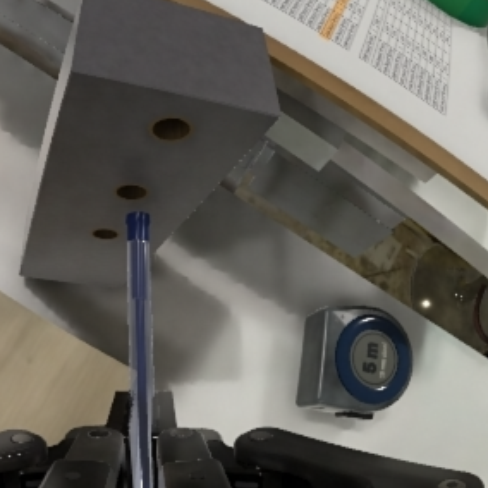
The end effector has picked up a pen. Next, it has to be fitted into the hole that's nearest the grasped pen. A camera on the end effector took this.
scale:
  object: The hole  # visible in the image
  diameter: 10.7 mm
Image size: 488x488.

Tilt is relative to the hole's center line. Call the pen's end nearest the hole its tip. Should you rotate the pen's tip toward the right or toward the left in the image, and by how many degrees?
Toward the right, 2°

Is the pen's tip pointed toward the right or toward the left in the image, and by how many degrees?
Toward the left, 2°

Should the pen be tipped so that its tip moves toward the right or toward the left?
Its tip should move toward the right.

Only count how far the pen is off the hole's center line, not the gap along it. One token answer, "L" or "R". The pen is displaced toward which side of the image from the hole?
R

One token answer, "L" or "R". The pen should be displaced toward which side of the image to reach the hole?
L

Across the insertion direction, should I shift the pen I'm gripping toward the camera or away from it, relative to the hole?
I should shift it toward the camera.

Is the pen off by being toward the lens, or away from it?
Away from the lens, 7 mm.

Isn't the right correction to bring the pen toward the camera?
Yes

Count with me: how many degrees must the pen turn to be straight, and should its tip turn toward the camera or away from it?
4 degrees, away from the camera.

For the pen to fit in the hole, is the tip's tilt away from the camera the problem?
No
